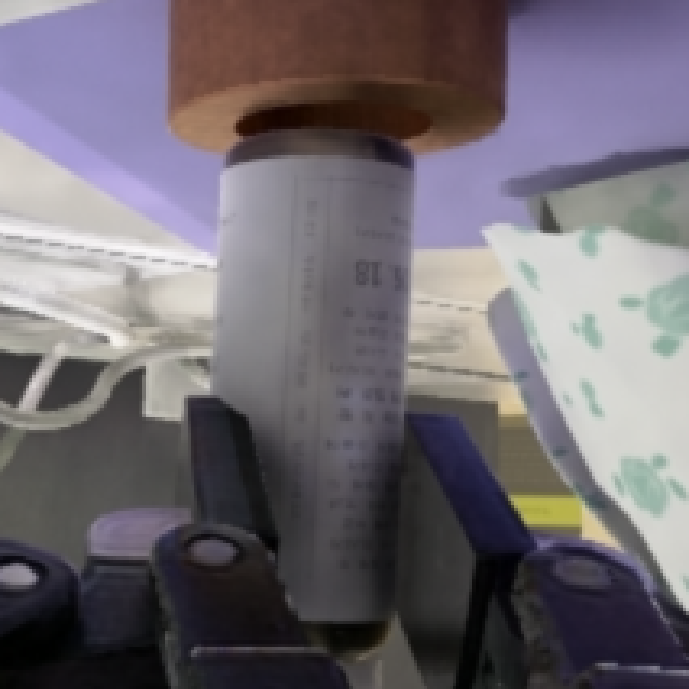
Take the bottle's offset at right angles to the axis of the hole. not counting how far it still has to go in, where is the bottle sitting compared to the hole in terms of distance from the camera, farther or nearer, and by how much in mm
nearer, 6.5 mm

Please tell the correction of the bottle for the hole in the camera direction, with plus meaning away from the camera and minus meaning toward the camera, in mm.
+6.5 mm

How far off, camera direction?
6.5 mm too close to the camera.

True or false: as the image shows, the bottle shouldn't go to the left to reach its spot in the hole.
True

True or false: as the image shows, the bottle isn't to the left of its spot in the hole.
False

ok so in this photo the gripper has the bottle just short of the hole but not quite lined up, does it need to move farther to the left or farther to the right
farther to the right

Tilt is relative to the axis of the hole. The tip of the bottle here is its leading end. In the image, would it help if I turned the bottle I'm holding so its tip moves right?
No
